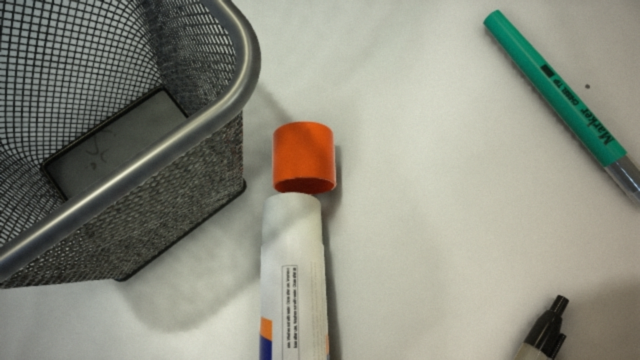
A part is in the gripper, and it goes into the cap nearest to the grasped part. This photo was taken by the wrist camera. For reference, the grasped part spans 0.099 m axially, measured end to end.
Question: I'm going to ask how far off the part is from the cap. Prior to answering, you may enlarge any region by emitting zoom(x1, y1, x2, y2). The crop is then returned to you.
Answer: zoom(170, 80, 450, 360)
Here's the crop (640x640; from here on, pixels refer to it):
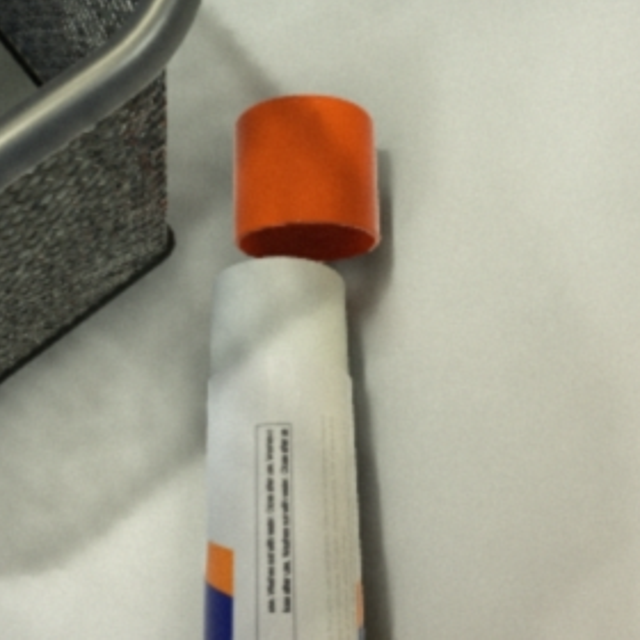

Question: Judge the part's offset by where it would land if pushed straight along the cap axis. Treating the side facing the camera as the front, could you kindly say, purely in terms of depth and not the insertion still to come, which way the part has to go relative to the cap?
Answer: Toward the front

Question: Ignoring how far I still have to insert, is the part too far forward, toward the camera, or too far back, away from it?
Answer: It's too far back.

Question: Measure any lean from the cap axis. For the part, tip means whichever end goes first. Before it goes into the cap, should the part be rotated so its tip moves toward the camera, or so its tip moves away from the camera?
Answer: It should be rotated so its tip moves toward the camera.

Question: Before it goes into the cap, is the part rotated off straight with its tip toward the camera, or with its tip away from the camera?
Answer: It's rotated with its tip away from the camera.

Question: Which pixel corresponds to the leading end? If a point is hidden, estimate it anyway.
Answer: (278, 287)

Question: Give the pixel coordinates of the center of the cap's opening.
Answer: (307, 243)

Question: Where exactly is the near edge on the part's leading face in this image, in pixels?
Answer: (276, 257)

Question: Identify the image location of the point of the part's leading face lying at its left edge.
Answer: (212, 289)

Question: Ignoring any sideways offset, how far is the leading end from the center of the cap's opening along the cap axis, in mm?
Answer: 7.7 mm

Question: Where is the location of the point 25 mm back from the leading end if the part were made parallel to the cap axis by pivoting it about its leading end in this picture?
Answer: (280, 421)
